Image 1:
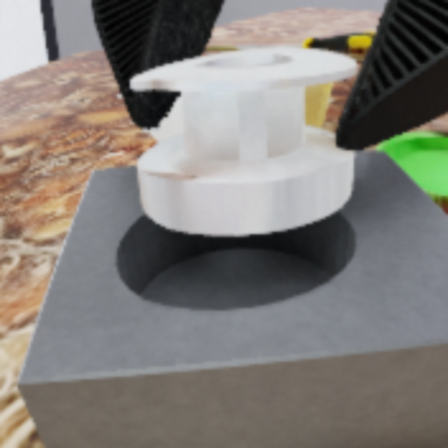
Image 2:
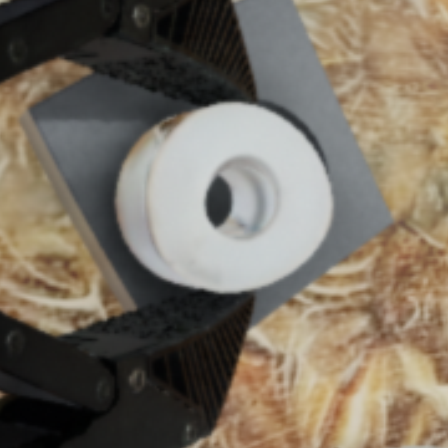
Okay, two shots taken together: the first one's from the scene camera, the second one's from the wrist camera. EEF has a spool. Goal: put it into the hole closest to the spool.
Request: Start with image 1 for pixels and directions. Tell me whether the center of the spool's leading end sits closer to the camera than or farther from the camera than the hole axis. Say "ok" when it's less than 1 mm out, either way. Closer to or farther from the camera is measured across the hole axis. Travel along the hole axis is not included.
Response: Farther
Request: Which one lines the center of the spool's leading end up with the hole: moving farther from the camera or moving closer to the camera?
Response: Closer
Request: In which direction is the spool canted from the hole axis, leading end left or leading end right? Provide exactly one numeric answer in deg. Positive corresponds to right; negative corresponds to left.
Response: -0.3
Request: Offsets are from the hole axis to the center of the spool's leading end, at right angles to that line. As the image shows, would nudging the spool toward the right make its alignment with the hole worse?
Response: Yes
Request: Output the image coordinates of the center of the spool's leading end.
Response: (242,184)
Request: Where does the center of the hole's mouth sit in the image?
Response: (231,236)
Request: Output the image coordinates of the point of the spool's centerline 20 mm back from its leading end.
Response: (240,105)
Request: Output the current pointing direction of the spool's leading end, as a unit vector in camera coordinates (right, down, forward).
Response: [0.03, 0.79, 0.61]
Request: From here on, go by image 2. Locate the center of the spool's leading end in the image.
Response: (203,202)
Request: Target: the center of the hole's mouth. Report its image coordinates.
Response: (255,183)
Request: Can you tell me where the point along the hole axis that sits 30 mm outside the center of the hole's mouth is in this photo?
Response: (298,182)
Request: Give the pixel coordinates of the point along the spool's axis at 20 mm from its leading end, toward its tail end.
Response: (228,202)
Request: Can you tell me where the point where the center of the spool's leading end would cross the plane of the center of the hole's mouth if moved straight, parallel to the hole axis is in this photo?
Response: (199,201)
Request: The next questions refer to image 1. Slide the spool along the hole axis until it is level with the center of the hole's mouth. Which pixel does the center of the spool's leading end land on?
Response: (243,198)
